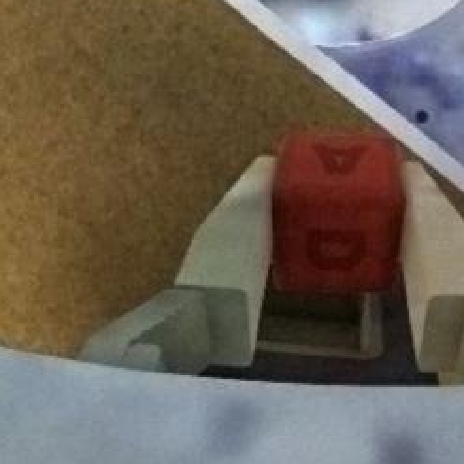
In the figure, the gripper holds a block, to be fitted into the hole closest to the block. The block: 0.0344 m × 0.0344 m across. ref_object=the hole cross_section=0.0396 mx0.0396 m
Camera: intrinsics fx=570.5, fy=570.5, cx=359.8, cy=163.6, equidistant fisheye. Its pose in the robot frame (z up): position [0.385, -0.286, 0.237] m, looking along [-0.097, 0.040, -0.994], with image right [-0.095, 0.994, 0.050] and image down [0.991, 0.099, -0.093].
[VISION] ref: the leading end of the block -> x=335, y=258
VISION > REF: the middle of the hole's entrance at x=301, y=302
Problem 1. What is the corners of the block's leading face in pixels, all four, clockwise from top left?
x=285, y=224, x=386, y=227, x=393, y=297, x=275, y=293

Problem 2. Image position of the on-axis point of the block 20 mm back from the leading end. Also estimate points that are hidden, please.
x=337, y=203

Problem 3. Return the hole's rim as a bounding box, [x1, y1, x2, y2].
[220, 260, 370, 351]

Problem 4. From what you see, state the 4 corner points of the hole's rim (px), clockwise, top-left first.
x=245, y=260, x=368, y=273, x=370, y=351, x=220, y=336

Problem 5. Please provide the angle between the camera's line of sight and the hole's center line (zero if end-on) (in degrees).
55

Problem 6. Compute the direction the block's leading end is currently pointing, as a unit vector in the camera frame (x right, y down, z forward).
[-0.06, 0.86, 0.50]

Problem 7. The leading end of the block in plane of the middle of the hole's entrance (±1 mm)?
no

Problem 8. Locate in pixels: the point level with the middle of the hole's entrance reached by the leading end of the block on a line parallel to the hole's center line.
x=332, y=282

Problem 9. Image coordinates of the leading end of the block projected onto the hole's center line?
x=302, y=276

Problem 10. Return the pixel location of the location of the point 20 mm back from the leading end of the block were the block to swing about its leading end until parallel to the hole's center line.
x=341, y=198

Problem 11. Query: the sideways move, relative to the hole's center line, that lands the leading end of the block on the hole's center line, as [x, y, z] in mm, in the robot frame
[5.4, -8.8, 10.9]

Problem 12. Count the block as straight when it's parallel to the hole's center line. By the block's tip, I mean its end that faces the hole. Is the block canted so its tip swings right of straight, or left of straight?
Right

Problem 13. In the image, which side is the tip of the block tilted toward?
Right

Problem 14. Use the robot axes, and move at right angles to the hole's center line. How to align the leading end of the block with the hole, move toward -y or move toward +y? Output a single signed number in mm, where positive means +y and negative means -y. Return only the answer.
-8.8

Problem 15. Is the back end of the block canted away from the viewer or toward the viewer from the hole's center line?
toward

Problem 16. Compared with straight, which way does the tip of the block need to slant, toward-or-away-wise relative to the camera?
Toward the camera

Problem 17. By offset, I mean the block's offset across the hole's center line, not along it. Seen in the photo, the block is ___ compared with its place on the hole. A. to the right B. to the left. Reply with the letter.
A

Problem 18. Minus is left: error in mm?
9.0 mm

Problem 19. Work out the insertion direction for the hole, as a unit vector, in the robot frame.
[0.90, 0.00, -0.44]

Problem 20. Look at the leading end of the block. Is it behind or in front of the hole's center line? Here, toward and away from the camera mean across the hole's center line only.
behind

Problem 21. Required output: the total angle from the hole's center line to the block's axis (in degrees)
10
